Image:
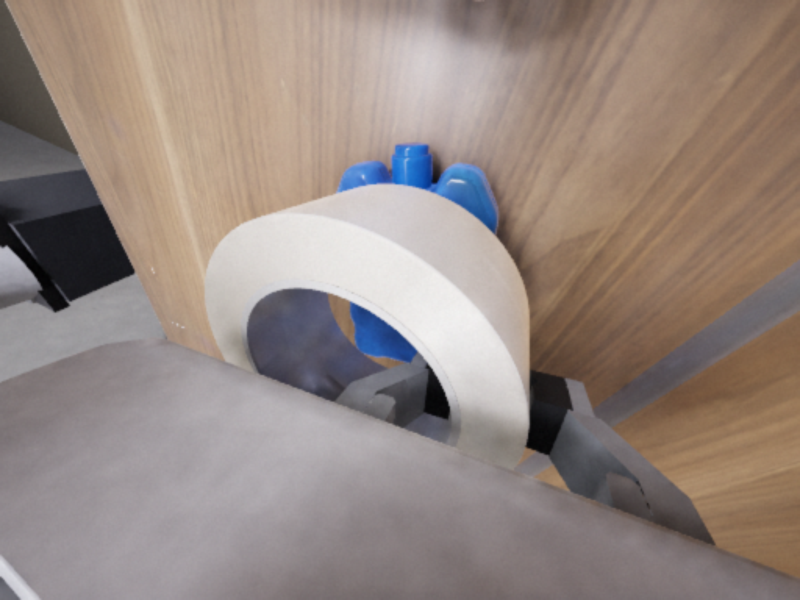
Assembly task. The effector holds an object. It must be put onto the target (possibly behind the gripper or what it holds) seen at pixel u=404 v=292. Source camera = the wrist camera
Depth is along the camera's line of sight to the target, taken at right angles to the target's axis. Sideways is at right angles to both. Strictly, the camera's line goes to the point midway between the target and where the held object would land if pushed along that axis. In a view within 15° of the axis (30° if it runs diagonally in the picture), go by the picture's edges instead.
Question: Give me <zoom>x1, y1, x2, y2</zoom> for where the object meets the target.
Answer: <zoom>140, 100, 580, 540</zoom>
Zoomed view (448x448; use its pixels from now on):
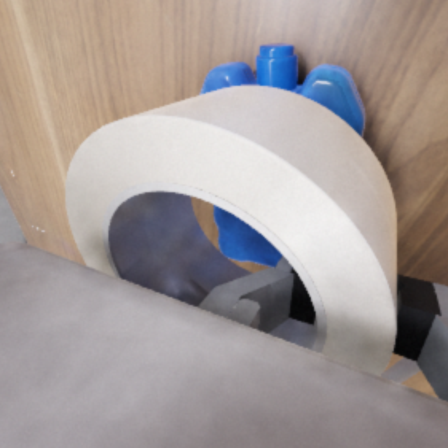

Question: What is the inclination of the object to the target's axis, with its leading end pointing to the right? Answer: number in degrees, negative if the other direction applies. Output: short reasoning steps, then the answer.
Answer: Leading end at (260, 217)
30 mm back along its center line: (229, 257)
If it were straight, that would be at (232, 262)
The difference has a component of 4.9 px to the left
At about 2.58 px/mm, that's 4.9 / 2.58 = 1.9 mm
Its tail end leans asin(1.9 / 30) = 4° that way, so its leading end points to the right
Answer: 4

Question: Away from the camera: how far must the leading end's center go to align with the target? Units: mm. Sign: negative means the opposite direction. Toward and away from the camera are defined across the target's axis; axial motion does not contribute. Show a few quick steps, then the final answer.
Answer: Leading end at (260, 217), target at (269, 196)
Gap along the axis ≈ 29.2 mm
Pushed straight on, it lands at (279, 186)
Its miss has a component of 13.2 px nearer to the camera
Scale that way ≈ 1.41 px/mm
Offset = 13.2 / 1.41 = 9.4 mm
Answer: 9.4
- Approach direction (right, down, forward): [0.34, -0.55, 0.76]
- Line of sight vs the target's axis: 38°
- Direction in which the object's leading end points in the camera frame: [0.38, -0.48, 0.79]
